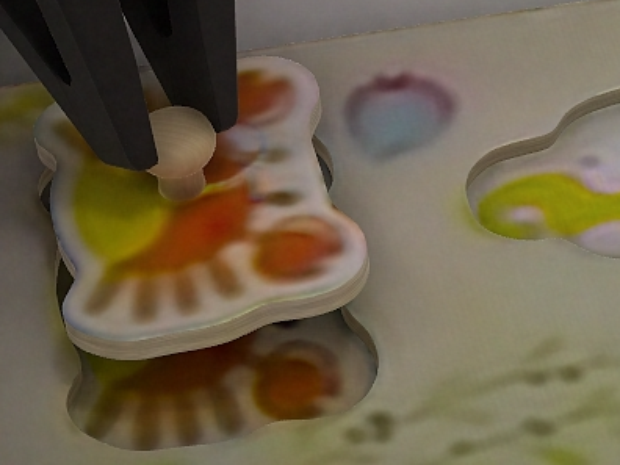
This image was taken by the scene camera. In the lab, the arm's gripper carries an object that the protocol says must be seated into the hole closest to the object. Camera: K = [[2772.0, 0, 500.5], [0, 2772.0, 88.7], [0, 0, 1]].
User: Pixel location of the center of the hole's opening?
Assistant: (205, 274)

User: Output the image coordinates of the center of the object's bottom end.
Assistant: (198, 207)

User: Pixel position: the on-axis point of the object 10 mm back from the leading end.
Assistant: (189, 154)

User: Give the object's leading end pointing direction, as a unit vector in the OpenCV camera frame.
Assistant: [0.07, 0.77, 0.63]

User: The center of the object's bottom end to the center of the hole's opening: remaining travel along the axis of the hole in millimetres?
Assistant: 6.6 mm

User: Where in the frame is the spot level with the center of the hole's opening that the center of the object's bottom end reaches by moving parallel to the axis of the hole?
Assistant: (200, 236)

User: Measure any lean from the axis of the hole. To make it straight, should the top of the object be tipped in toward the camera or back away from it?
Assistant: It should be tipped 9.0 degrees in toward the camera.

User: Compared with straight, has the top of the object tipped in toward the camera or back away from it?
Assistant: It has tipped 9.0 degrees back away from the camera.

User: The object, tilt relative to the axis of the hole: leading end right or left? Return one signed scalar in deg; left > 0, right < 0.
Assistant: -5.7

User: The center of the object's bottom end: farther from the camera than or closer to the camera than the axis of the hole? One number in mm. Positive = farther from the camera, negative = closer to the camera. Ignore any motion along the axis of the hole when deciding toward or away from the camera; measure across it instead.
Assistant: 7.2

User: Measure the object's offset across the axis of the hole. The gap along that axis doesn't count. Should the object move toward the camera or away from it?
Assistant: toward
